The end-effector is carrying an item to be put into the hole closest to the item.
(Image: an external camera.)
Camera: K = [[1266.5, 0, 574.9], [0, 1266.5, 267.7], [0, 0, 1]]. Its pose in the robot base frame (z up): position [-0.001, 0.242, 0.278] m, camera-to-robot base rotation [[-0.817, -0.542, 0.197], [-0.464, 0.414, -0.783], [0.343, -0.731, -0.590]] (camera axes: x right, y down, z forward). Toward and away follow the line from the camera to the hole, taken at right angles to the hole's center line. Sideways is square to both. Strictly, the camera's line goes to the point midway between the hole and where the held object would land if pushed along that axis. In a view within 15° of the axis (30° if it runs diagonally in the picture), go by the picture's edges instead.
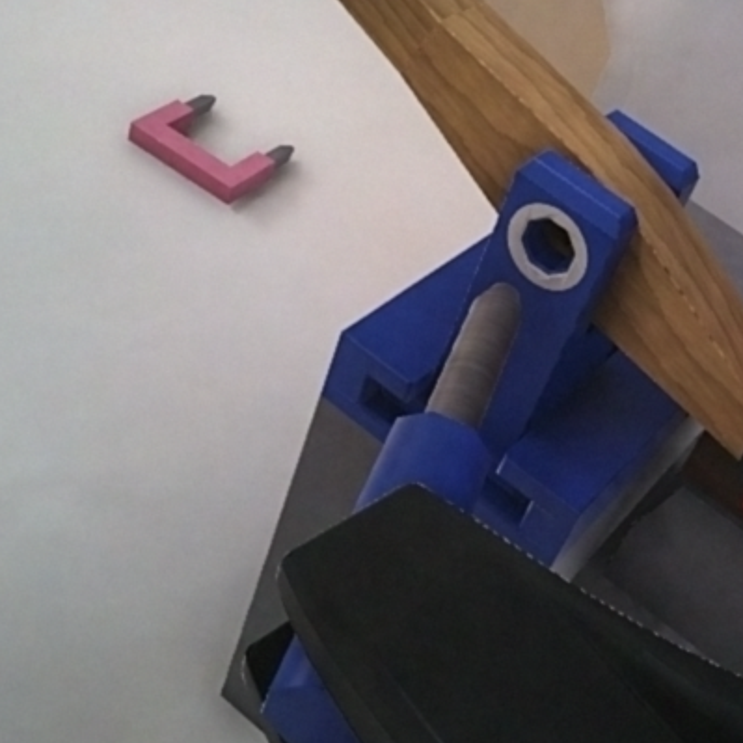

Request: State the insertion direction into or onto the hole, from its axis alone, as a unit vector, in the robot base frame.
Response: [-0.05, -1.00, 0.01]
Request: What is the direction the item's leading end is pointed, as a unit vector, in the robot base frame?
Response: [0.30, -0.95, 0.07]
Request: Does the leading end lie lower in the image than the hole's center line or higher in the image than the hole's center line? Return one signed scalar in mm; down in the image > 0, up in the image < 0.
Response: 2
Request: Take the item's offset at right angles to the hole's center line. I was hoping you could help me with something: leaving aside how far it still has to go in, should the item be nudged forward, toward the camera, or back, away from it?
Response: forward
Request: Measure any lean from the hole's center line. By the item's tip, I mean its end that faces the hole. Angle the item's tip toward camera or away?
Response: toward
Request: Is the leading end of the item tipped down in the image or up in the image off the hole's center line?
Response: up
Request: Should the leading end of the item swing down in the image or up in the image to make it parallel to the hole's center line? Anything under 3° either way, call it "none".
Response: down
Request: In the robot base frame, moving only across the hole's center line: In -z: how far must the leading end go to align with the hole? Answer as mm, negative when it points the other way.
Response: -5
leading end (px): (505, 293)
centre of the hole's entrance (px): (547, 247)
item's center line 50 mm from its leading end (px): (402, 538)
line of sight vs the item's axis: 42.5°
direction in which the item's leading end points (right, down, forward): [0.22, -0.61, 0.76]
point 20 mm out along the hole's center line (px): (476, 298)
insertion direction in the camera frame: [0.51, -0.39, 0.76]
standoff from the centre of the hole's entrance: 10 mm
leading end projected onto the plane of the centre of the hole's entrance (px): (539, 268)
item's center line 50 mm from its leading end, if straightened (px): (287, 454)
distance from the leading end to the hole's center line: 5 mm
